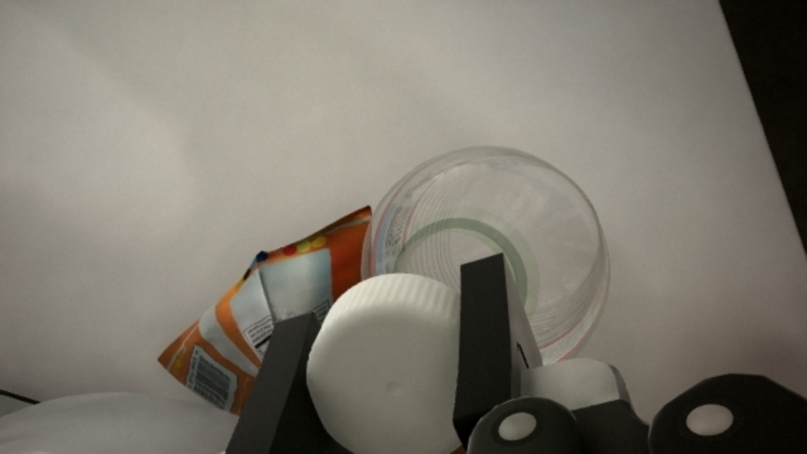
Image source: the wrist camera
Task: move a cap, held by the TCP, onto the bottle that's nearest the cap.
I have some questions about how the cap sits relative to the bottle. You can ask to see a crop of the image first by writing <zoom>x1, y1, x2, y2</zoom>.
<zoom>270, 94, 630, 454</zoom>
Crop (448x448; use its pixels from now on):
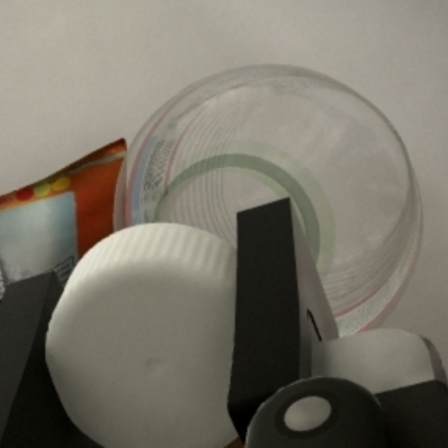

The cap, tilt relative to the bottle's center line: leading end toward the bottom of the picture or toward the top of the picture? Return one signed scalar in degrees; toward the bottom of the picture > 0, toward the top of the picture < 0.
-15

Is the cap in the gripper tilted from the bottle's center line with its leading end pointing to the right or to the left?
left

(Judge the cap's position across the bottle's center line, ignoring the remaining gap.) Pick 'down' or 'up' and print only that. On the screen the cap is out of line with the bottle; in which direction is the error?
down

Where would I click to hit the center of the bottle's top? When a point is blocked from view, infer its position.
[233, 239]

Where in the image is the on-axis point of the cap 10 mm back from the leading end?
[156, 362]

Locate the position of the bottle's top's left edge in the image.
[150, 237]

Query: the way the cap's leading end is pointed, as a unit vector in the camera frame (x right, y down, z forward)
[0.13, -0.29, 0.95]

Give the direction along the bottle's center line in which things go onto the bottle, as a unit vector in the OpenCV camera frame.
[0.23, -0.03, 0.97]

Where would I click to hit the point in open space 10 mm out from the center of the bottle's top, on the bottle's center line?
[223, 246]

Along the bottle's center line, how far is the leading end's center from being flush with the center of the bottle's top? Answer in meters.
Can't tell exactly from nearly end-on: probably 0.0270 to 0.0440 m. A look from the side would settle it.

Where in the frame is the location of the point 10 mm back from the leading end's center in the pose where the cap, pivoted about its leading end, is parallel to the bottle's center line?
[147, 340]

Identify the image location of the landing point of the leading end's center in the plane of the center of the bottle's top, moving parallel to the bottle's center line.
[218, 279]
